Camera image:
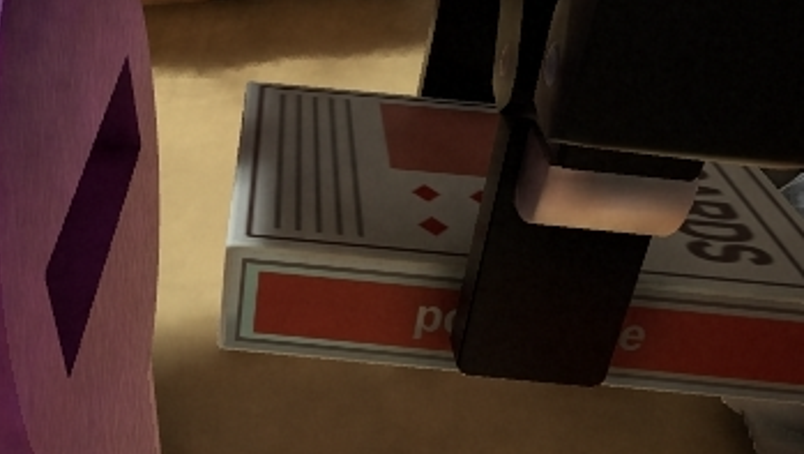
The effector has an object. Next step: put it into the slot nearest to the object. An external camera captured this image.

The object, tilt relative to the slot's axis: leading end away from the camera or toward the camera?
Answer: Toward

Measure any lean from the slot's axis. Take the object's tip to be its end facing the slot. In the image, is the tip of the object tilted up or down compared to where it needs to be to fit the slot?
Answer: up

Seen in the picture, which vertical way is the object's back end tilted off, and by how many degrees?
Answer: Down, 5.6°

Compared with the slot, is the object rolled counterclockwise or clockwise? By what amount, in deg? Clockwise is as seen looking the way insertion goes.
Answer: Clockwise, 8.3°
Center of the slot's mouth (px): x=101, y=198
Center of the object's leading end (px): x=233, y=197
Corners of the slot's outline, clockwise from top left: x=127, y=52, x=141, y=146, x=68, y=381, x=43, y=274
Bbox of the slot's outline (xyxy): [43, 52, 141, 381]
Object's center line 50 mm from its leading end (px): x=529, y=224
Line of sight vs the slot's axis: 76.0°
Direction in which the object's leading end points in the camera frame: [-1.00, -0.09, 0.03]
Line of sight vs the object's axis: 89.1°
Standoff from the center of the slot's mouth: 23.1 mm
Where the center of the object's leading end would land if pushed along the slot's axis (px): x=101, y=198
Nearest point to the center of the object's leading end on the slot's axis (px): x=234, y=197
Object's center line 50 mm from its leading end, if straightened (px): x=538, y=195
